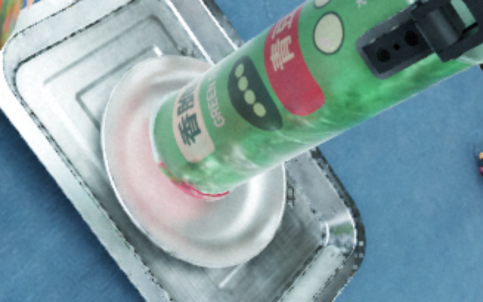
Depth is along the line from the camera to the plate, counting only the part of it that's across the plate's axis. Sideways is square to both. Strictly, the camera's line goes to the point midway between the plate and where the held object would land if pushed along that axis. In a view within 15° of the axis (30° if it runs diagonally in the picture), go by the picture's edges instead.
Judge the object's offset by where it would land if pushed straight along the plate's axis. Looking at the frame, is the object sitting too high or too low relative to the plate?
Too high

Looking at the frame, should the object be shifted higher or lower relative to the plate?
Lower
